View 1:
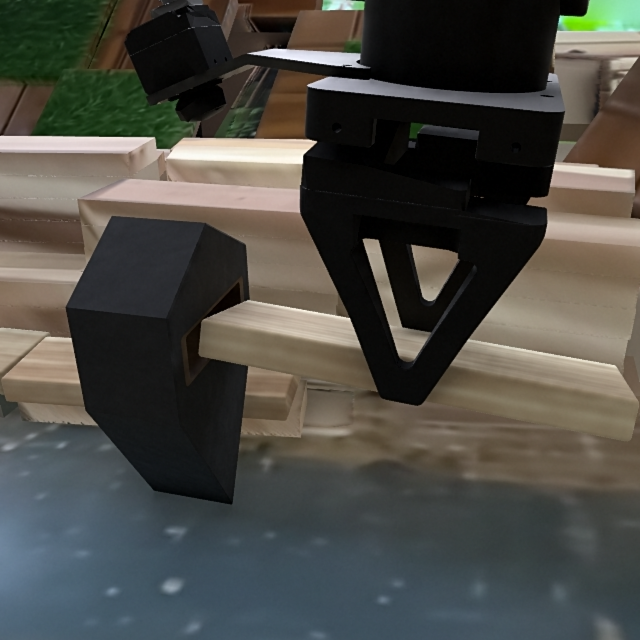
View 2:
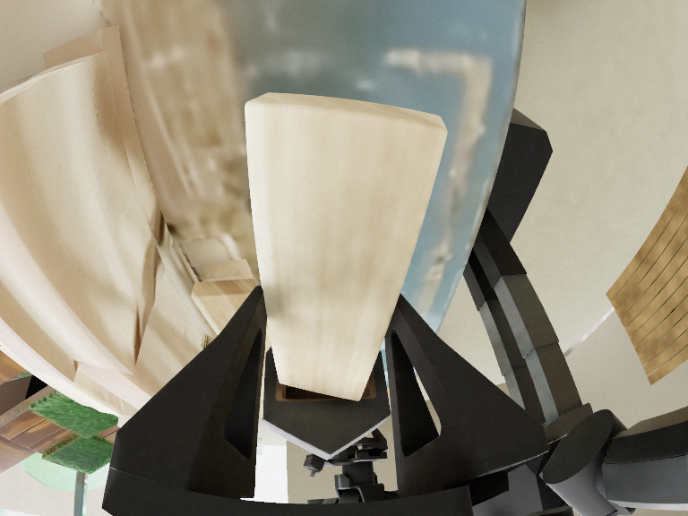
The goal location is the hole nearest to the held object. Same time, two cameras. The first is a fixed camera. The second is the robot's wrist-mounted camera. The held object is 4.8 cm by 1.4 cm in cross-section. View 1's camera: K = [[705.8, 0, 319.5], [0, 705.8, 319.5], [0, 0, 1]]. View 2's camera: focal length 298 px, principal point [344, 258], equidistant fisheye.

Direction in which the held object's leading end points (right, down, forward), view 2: [-0.09, 0.74, 0.66]
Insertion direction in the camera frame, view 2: [-0.09, 0.69, 0.72]
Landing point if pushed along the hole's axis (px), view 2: [321, 384]
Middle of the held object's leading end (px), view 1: [223, 325]
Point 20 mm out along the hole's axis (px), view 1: [265, 332]
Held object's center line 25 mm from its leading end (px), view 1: [284, 337]
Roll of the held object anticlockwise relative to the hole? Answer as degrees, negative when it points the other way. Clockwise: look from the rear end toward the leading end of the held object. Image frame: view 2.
-16
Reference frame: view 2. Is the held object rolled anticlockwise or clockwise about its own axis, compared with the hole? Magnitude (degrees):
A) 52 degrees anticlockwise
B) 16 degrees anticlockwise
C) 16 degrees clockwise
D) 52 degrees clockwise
C
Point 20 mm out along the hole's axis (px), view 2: [327, 372]
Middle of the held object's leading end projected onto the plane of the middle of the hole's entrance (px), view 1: [219, 325]
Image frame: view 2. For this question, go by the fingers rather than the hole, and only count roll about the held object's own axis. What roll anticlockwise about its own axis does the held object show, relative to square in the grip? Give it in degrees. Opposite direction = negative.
-14
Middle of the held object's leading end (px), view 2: [321, 383]
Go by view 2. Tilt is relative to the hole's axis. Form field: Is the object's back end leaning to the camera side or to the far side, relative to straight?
The back end leans 4° to the far side.
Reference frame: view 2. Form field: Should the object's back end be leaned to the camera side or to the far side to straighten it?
The back end should be leaned 4° to the camera side.
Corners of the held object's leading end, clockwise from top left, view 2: [285, 363], [363, 381], [359, 402], [278, 383]
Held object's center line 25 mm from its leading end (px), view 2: [322, 363]
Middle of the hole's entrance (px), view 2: [325, 384]
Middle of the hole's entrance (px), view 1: [216, 327]
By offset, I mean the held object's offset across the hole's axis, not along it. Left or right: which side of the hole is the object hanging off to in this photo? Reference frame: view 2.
left
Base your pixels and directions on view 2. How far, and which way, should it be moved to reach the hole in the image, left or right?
3 mm right
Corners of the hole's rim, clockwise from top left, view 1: [239, 281], [242, 319], [190, 380], [185, 337]
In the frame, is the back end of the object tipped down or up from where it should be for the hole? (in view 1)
down
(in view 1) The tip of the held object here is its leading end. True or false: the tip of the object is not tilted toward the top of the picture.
False
